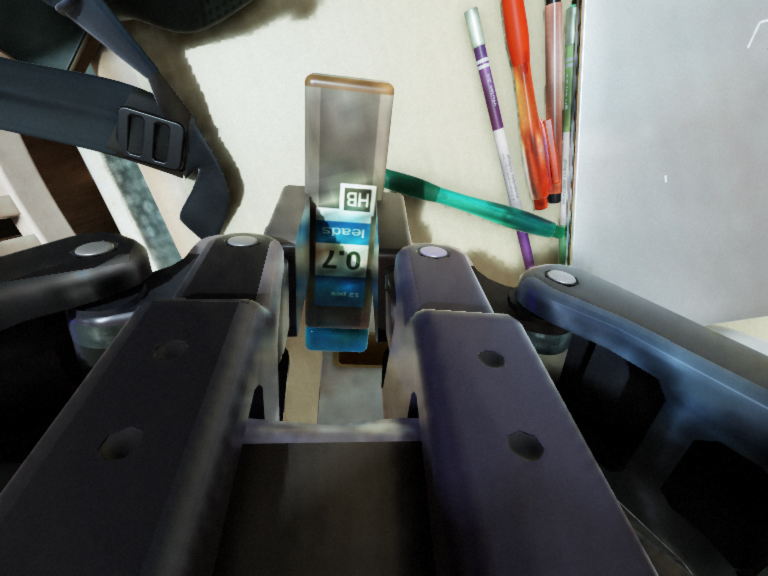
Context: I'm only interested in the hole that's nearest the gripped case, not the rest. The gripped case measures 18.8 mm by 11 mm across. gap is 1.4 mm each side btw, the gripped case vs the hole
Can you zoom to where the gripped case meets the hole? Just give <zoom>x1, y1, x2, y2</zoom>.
<zoom>140, 110, 570, 540</zoom>
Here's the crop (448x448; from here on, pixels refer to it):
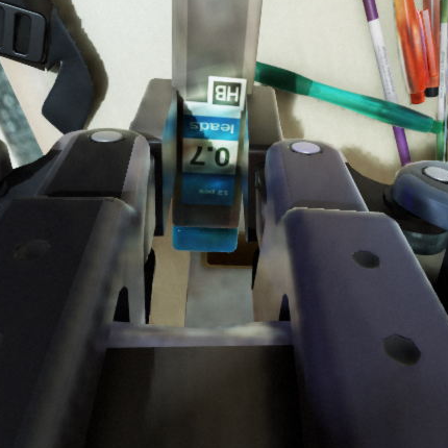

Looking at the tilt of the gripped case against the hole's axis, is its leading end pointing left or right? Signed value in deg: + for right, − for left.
1

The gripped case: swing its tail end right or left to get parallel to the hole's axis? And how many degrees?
right, 1°

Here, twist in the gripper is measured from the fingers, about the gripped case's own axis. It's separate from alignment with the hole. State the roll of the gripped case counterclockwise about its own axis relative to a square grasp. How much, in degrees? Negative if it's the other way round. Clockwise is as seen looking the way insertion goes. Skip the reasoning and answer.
0

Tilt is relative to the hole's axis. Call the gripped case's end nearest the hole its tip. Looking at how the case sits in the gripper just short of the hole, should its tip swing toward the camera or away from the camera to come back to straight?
Its tip should swing 12° away from the camera.

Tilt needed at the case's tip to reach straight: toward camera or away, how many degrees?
Away, 12°

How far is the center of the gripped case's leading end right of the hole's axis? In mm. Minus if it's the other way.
-11

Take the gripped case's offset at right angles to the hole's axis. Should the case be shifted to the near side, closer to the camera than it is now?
No

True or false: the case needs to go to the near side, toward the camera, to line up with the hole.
False

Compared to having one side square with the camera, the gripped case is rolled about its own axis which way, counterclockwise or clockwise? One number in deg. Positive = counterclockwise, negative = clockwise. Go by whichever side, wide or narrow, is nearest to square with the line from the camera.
0

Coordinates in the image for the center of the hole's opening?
(238, 249)

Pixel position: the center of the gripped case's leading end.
(204, 242)

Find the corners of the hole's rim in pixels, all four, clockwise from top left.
(207, 233), (267, 235), (270, 266), (206, 264)

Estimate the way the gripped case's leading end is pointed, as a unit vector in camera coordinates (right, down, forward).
[-0.10, 0.85, 0.51]

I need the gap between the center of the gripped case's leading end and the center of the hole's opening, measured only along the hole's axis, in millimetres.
15 mm

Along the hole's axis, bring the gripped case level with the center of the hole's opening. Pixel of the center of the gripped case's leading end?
(202, 271)
